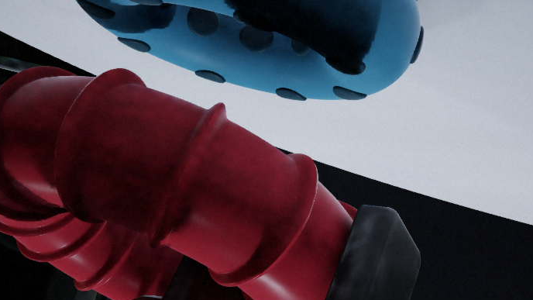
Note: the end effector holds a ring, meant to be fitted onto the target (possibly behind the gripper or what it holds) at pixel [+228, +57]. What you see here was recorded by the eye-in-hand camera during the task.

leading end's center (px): (197, 180)
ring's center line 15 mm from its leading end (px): (169, 236)
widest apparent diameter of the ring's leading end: 358 px
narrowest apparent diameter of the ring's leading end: 139 px
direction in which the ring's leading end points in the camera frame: [0.36, -0.82, 0.45]
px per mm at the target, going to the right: 3.7
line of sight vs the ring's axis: 68 deg
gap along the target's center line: 35 mm
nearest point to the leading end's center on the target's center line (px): (192, 183)
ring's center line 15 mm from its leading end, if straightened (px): (180, 242)
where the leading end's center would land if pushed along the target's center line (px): (237, 40)
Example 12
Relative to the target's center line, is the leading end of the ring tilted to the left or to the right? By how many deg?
10 deg right
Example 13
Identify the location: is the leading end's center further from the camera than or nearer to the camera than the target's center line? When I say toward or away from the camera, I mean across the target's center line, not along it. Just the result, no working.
nearer
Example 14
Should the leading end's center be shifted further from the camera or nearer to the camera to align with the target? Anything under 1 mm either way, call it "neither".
further
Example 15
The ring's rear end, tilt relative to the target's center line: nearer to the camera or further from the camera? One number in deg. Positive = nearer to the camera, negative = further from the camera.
20
